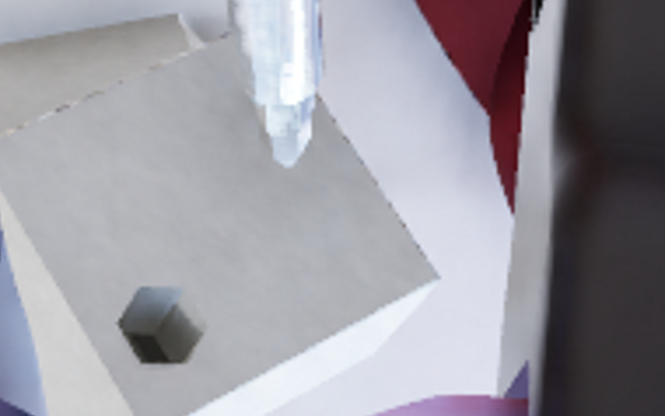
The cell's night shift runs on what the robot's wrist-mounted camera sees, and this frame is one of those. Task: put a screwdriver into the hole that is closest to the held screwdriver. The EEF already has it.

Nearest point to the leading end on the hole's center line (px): (206, 263)
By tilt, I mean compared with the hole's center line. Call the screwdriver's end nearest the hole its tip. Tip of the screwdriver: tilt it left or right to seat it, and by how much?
Left by 20°
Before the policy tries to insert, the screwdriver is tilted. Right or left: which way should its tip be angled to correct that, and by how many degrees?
Left, 20 degrees
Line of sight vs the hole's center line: 27 deg
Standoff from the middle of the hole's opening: 17.0 mm
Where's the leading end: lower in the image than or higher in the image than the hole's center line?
Higher
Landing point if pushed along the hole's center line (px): (241, 225)
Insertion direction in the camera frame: [-0.29, 0.55, 0.78]
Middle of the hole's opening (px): (163, 325)
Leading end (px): (287, 160)
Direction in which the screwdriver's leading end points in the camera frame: [0.06, 0.55, 0.83]
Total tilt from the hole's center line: 20 deg
